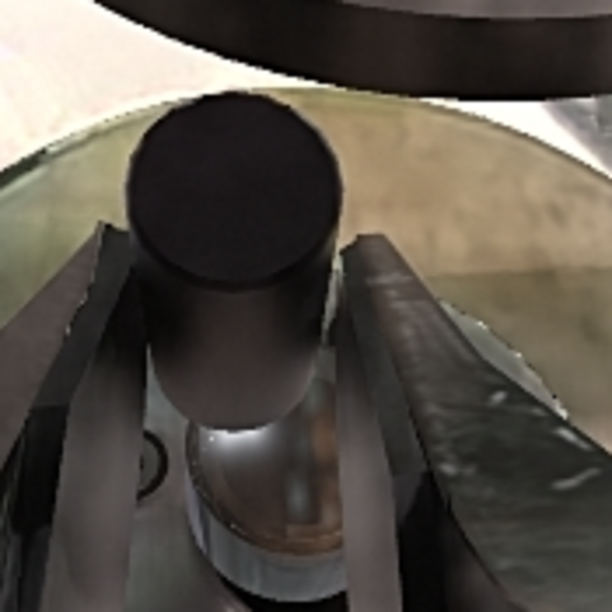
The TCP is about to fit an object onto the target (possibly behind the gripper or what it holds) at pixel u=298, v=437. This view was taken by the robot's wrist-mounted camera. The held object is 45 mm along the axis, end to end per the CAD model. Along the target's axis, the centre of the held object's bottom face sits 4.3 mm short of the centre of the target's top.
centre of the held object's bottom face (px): [234, 351]
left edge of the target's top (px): [185, 429]
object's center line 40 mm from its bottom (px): [233, 208]
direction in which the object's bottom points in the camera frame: [0.00, 0.46, 0.89]
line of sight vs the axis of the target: 23 degrees
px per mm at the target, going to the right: 9.4
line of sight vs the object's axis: 17 degrees
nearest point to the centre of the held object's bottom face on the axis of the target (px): [300, 420]
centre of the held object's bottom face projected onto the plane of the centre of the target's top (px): [234, 369]
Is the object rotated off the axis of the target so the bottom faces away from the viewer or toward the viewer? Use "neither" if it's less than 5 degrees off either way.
away
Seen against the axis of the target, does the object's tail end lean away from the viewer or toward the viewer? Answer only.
toward
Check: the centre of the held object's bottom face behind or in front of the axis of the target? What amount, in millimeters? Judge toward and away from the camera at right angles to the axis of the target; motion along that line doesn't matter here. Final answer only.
behind, 7.4 mm
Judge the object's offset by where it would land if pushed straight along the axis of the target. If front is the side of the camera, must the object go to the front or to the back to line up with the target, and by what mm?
To the front, 7.4 mm.
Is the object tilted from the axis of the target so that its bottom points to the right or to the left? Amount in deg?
0 degrees
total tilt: 9 degrees
